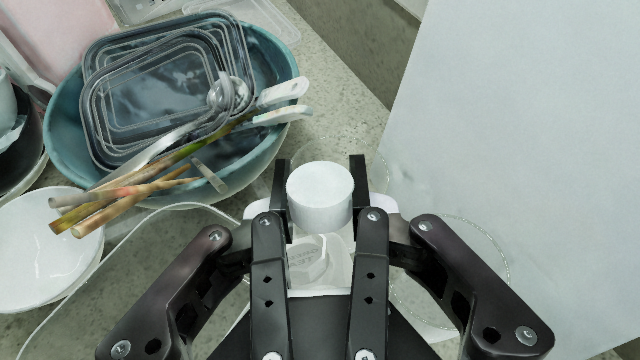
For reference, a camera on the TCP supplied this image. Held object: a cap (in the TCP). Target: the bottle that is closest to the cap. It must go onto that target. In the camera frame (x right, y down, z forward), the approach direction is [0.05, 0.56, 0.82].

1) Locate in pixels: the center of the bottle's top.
(299, 246)
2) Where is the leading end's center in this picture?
(321, 208)
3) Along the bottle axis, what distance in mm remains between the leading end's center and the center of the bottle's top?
4.0 mm
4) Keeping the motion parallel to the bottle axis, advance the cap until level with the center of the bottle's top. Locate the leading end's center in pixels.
(322, 212)
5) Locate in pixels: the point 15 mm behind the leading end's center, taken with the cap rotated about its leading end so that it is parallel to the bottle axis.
(320, 190)
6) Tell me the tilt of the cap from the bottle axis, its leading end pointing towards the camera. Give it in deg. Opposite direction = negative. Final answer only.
12
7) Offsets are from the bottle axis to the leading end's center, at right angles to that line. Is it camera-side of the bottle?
No.
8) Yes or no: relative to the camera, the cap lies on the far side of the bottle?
Yes
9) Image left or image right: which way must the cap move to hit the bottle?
Image left
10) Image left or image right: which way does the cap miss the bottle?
Image right
